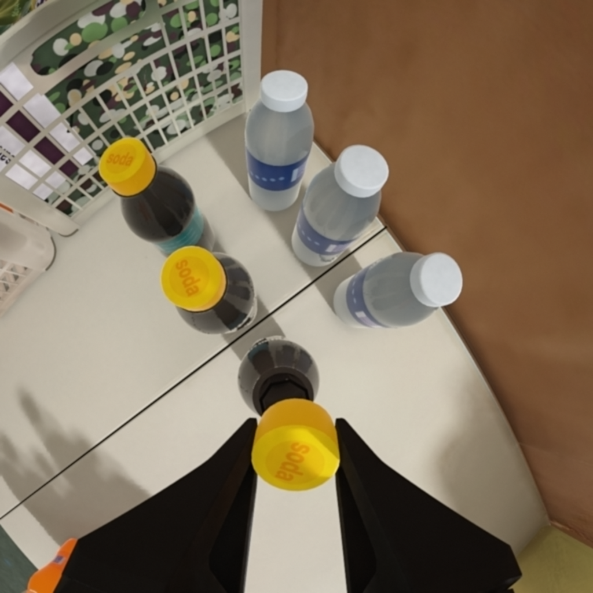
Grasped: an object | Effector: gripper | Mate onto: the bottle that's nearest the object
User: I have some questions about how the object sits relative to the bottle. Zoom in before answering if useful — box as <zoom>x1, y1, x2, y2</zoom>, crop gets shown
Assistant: <zoom>240, 350, 400, 510</zoom>
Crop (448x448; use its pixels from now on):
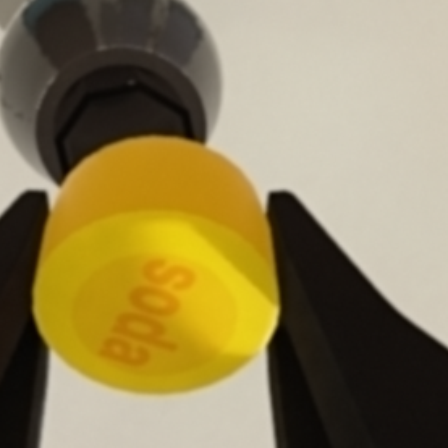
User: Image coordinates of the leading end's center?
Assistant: [157, 228]
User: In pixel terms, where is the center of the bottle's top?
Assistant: [127, 152]
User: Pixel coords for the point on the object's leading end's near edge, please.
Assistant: [127, 139]
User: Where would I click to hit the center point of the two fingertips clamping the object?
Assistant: [158, 227]
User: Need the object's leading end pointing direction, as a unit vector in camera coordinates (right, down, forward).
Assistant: [0.01, -0.13, 0.99]
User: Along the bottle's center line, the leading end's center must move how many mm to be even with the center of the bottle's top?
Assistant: Unclear from nearly end-on: about 20 to 34 mm. A side view would settle it.
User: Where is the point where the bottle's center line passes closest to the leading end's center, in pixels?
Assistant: [140, 197]
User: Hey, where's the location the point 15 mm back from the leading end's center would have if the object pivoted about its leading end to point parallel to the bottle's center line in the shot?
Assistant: [171, 271]
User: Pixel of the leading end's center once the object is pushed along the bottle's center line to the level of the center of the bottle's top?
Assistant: [142, 178]
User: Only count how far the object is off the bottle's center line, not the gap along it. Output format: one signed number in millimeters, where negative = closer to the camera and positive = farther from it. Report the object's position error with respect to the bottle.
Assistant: 4.9
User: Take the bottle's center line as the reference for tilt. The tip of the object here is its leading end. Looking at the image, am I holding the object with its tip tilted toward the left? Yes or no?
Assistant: No
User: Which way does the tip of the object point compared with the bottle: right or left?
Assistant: Right
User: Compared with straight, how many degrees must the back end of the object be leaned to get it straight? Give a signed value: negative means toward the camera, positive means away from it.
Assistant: -11°
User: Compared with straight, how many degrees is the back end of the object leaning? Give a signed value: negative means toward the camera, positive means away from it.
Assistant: +11°
